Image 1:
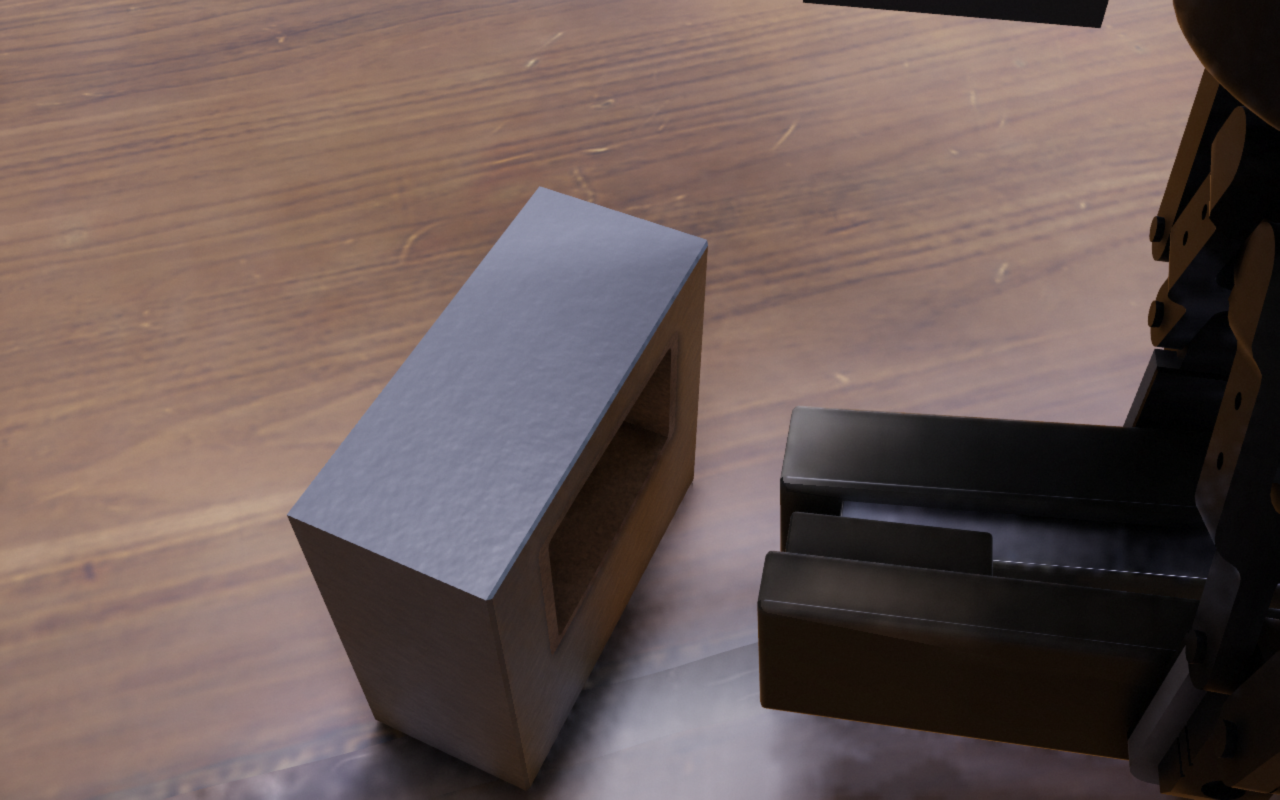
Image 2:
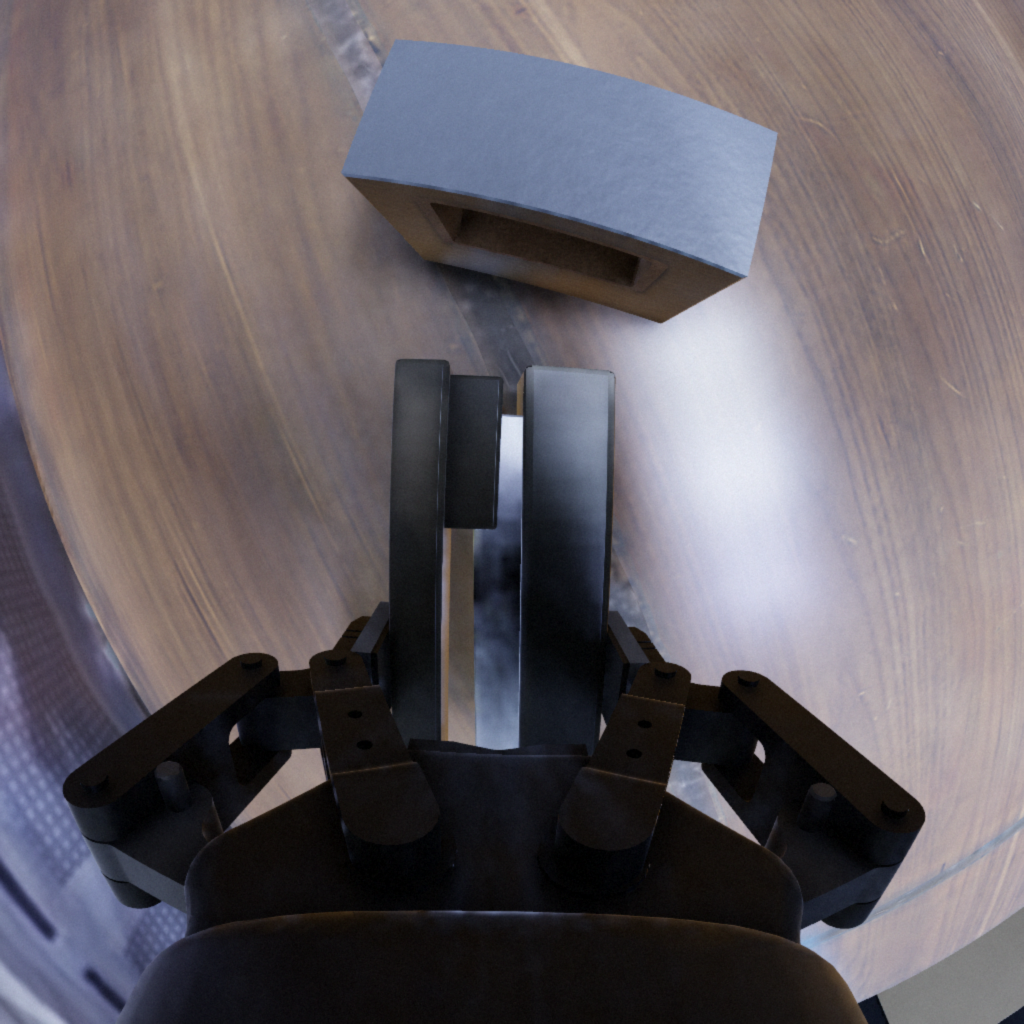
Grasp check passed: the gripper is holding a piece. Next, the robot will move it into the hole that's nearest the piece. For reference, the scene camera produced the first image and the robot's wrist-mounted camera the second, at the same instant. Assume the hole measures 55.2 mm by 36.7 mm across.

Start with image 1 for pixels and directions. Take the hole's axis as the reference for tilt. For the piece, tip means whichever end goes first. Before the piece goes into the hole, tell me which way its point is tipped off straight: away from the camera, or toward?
Toward
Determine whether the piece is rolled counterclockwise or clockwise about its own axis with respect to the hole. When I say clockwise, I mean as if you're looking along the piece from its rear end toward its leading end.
clockwise
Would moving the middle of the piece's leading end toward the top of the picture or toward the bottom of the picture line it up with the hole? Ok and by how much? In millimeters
down, 0.2 mm
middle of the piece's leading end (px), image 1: [776, 548]
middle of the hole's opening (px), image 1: [615, 486]
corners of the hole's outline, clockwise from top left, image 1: [671, 337], [668, 441], [558, 638], [547, 544]
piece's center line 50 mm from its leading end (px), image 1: [1039, 578]
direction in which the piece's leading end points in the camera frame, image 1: [-0.97, -0.09, 0.21]
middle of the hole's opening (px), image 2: [541, 246]
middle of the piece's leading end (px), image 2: [505, 371]
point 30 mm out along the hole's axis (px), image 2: [511, 352]
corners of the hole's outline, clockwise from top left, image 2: [428, 201], [655, 260], [630, 289], [453, 241]
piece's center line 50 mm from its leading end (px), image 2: [496, 560]
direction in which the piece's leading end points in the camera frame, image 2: [0.05, -0.99, -0.12]
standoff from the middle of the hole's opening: 35.5 mm
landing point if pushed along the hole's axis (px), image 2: [541, 246]
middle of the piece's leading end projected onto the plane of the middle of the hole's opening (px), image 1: [615, 485]
